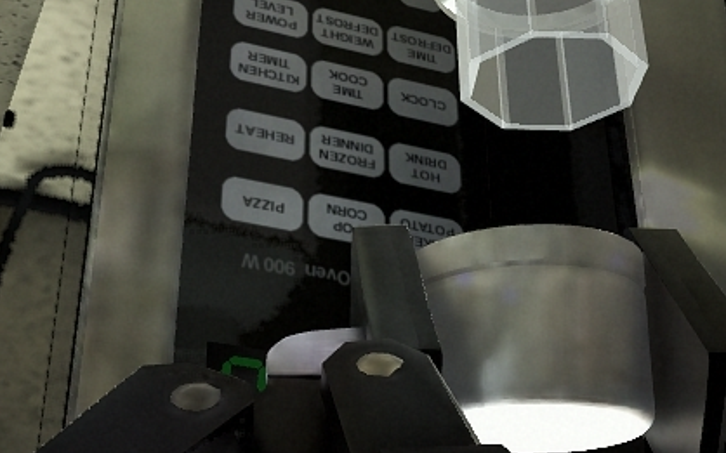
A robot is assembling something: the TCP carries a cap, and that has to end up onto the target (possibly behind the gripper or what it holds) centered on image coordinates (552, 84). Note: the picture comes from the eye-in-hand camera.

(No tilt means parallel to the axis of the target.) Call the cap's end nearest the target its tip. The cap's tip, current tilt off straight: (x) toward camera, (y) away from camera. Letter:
x

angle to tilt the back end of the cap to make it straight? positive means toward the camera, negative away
+5°

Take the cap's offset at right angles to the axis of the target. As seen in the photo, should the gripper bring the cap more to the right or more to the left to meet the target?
It should bring it more to the right.

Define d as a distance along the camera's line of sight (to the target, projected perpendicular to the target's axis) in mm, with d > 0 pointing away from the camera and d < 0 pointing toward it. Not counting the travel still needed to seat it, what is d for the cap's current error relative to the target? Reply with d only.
1.7
